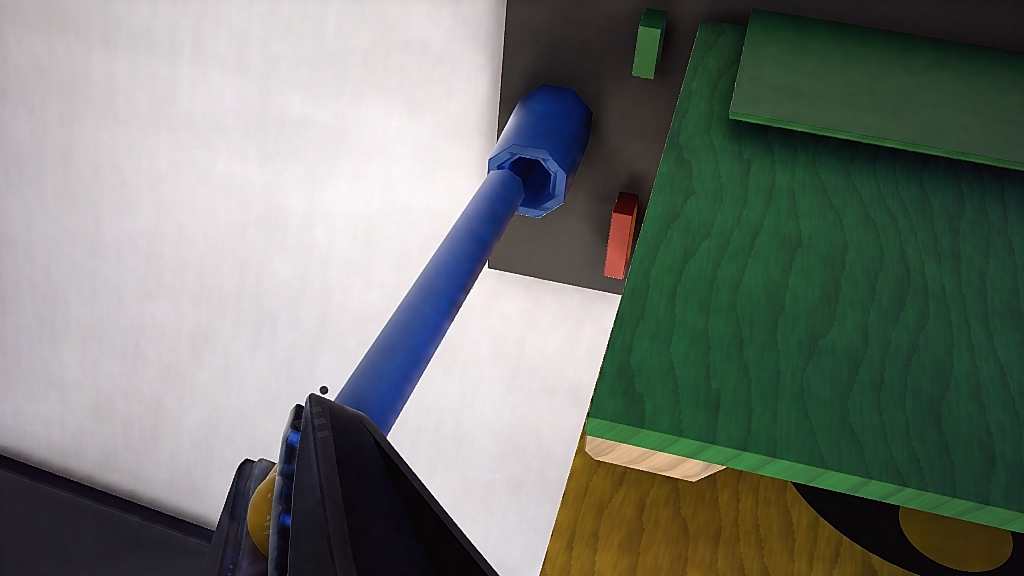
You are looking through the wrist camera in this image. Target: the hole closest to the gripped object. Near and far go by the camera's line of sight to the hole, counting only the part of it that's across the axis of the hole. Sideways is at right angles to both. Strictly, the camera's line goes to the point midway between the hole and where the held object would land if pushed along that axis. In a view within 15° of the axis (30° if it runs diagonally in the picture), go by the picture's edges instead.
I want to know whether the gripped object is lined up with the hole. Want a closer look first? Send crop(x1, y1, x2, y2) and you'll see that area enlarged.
crop(400, 110, 610, 320)
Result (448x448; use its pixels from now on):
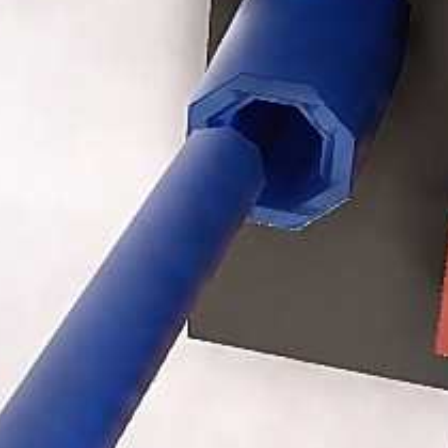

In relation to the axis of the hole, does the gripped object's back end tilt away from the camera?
No

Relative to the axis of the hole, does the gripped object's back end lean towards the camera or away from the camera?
Towards

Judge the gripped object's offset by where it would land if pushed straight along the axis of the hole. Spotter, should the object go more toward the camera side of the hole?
No

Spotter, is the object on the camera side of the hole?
Yes
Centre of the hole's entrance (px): (269, 153)
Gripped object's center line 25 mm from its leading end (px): (170, 249)
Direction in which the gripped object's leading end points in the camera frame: [0.20, -0.41, 0.89]
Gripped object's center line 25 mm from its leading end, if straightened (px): (161, 294)
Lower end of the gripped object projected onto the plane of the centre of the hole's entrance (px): (244, 122)
